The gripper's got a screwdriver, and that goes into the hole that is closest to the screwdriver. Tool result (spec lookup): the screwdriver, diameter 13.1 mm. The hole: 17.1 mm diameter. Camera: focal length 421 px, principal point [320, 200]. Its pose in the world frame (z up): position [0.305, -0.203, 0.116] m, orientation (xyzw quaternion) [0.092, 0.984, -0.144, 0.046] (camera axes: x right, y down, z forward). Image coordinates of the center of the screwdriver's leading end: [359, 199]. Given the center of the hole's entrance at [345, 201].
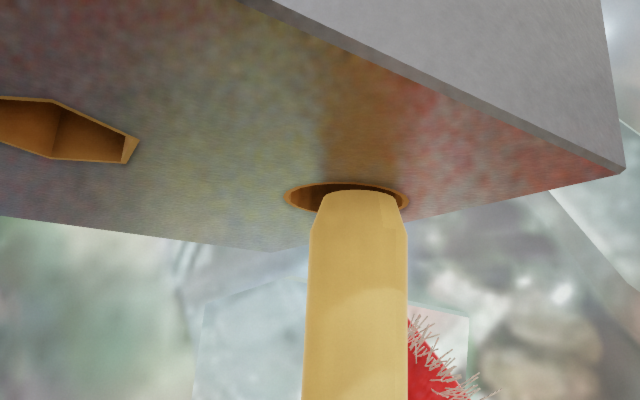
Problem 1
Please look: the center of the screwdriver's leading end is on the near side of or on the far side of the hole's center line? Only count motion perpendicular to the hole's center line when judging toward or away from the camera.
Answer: near side
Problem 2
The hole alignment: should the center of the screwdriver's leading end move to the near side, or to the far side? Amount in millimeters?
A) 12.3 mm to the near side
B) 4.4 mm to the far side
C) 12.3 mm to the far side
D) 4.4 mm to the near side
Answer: B
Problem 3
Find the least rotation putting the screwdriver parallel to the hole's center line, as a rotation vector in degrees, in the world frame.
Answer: [1, 0, 0]
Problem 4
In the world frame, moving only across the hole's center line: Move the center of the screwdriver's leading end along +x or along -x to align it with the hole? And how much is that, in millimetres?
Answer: +x, 2.1 mm
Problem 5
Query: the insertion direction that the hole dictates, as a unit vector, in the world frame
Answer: [-0.22, -0.98, 0.00]
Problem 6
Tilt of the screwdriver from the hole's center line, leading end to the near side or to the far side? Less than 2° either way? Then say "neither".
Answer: neither
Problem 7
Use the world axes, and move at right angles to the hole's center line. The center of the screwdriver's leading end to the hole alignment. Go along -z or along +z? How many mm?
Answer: -z, 4.3 mm
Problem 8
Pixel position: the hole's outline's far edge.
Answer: [345, 215]
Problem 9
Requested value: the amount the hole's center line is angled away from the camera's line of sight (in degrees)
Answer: 74°
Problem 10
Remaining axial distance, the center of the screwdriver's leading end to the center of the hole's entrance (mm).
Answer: 0.9 mm
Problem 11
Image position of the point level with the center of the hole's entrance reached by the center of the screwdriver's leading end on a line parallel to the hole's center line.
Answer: [359, 193]
